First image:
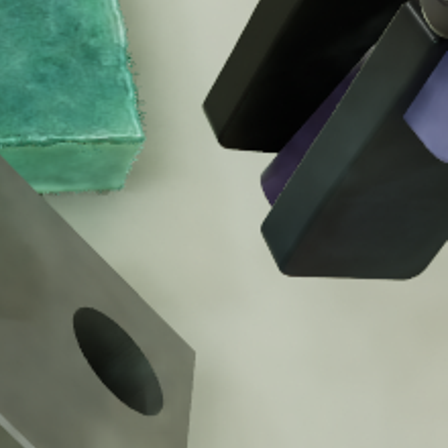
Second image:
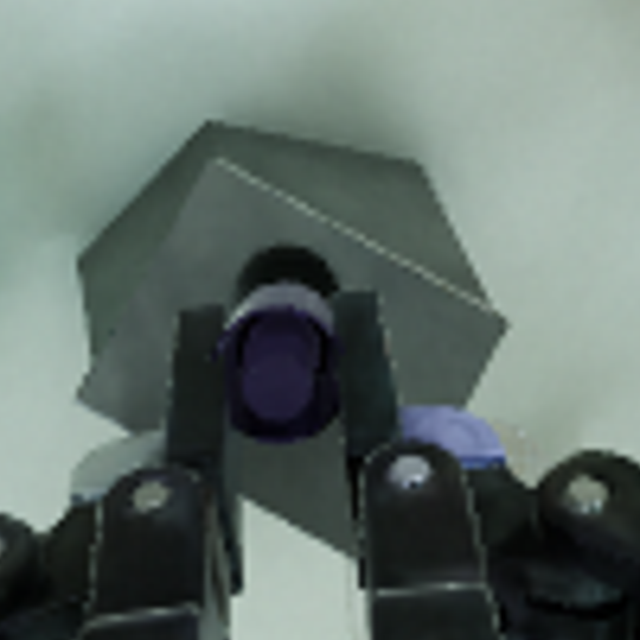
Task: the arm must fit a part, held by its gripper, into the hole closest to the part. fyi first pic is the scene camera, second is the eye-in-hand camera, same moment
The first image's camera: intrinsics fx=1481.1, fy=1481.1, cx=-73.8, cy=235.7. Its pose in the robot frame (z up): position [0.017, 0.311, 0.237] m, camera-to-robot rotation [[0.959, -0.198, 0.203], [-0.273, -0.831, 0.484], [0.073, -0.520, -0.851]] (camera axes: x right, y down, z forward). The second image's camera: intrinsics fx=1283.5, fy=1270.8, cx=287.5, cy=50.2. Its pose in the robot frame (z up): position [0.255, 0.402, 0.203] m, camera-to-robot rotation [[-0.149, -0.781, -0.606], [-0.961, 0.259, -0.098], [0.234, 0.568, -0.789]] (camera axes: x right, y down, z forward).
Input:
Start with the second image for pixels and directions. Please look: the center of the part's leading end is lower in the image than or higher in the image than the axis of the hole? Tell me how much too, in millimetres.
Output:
Lower, 2.0 mm
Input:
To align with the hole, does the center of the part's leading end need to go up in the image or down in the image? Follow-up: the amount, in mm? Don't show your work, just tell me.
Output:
Up, 2.0 mm
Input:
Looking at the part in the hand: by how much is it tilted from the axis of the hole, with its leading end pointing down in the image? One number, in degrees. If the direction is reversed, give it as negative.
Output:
-7
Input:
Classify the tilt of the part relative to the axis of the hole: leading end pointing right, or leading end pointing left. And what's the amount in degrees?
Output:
0°
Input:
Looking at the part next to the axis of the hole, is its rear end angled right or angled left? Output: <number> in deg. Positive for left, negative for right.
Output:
0
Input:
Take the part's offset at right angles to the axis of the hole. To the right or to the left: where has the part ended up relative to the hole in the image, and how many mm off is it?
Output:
To the right, 1.0 mm
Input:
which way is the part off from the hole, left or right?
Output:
right
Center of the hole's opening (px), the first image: [118, 360]
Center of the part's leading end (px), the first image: [302, 214]
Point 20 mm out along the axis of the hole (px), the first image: [225, 279]
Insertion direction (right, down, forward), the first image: [-0.68, 0.60, 0.43]
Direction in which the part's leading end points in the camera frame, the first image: [-0.58, 0.65, 0.49]
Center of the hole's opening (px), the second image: [286, 297]
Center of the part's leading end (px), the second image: [285, 332]
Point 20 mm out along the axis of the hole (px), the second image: [282, 309]
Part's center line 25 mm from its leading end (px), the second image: [278, 380]
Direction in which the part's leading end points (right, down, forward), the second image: [0.04, -0.03, 1.00]
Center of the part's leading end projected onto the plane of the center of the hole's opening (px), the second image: [291, 308]
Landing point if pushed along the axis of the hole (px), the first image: [111, 360]
